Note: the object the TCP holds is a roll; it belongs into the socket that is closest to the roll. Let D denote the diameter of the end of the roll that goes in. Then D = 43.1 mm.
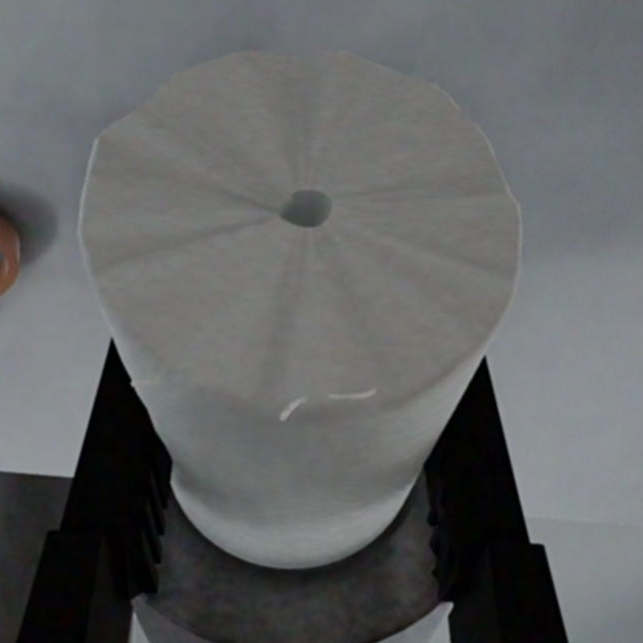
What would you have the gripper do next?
Tilt the roll's rear end 9° away from the camera, pivoting on its leading end. Move the roll 2 mm away from the camera. Then guide it straight in.
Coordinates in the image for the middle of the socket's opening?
(292,444)
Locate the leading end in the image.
(290,444)
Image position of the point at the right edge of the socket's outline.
(425,449)
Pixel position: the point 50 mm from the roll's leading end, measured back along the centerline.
(299,297)
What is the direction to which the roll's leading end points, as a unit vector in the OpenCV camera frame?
[-0.01, 0.42, 0.91]
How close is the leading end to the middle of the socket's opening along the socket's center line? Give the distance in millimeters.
4 mm
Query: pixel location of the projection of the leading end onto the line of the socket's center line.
(292,433)
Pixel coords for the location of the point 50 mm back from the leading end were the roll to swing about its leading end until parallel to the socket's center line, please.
(297,243)
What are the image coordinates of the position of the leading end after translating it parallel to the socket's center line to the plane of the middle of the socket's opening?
(290,455)
